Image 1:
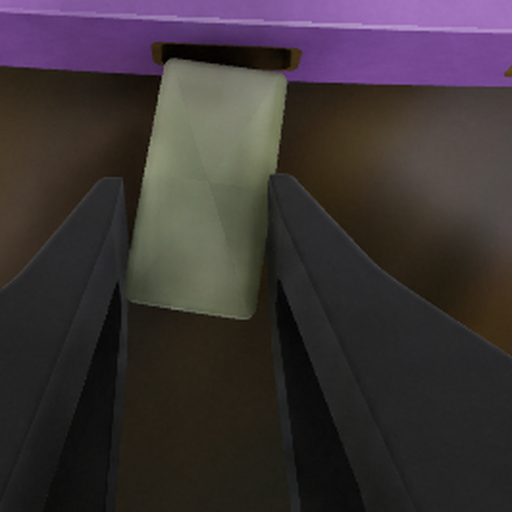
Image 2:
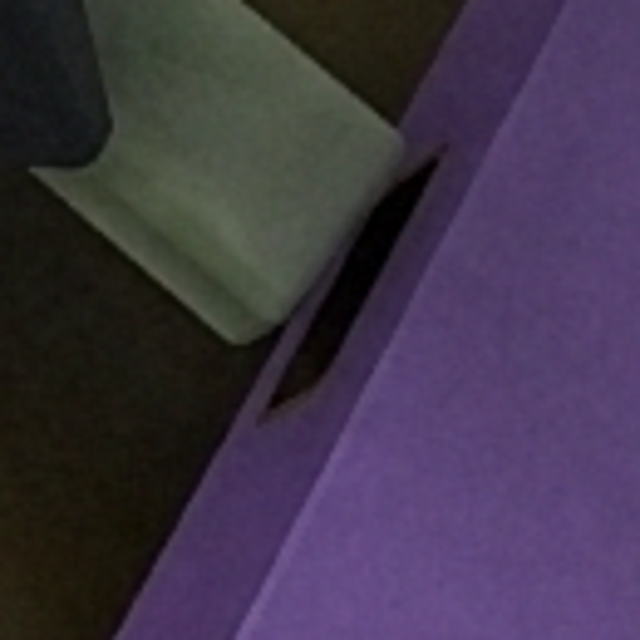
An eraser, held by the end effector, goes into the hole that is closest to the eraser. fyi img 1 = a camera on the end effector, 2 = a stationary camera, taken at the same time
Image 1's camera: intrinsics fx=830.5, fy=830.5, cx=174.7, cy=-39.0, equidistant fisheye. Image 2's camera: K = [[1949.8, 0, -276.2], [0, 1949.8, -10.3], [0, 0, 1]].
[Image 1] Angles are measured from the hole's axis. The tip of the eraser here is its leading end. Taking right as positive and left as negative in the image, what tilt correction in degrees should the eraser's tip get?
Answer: -6°

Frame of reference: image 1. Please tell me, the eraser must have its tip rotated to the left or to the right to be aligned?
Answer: To the left.

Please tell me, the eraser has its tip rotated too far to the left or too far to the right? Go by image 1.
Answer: Too far to the right.

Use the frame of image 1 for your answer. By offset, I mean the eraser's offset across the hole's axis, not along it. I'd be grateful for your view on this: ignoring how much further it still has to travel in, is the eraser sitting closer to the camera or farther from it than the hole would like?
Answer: closer

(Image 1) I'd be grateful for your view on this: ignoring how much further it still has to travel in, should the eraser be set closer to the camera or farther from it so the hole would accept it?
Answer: farther
